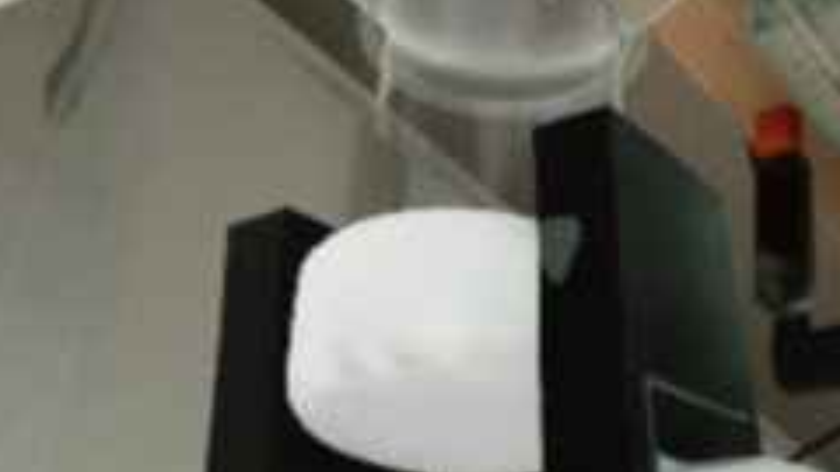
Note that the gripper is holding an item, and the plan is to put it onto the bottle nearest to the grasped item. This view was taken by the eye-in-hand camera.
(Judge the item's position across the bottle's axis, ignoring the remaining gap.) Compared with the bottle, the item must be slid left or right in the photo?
Right
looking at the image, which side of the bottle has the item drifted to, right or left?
left
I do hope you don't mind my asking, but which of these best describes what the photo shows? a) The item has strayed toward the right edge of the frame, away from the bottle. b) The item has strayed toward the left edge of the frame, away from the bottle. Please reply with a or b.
b
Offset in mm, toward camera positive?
-1.9 mm
